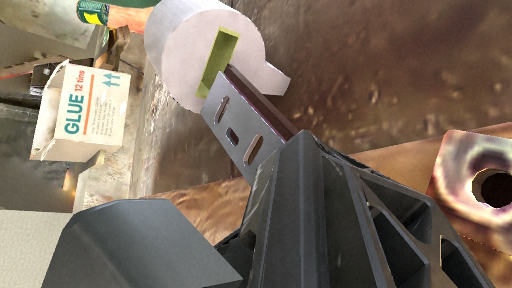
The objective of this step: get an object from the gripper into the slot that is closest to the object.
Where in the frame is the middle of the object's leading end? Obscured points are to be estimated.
[215, 89]

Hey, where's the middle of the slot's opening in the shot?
[216, 65]

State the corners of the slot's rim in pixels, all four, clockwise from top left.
[219, 30], [238, 37], [215, 97], [196, 93]

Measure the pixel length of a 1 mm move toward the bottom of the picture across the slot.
2.3

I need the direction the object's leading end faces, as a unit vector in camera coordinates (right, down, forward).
[-0.47, -0.58, 0.67]

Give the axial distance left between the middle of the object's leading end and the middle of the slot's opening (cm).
1.04 cm

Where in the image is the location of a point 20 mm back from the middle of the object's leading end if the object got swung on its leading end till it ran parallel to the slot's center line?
[234, 111]

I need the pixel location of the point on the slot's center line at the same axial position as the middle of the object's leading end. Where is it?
[225, 74]

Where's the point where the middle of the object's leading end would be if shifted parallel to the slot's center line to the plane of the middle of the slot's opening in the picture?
[207, 79]

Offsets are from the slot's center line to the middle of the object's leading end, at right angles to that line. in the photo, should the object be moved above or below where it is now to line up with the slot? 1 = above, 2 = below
1

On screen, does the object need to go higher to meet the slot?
Yes

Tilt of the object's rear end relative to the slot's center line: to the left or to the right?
Right

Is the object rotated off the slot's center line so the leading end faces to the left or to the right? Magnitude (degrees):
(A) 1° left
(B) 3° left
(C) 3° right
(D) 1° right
B

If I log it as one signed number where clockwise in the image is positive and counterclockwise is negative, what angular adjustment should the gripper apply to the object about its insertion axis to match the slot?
-2°

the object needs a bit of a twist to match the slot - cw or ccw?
ccw

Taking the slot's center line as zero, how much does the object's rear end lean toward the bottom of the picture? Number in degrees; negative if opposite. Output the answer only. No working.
6

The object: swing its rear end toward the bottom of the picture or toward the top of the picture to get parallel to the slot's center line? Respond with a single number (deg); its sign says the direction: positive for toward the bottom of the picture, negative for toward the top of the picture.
-6
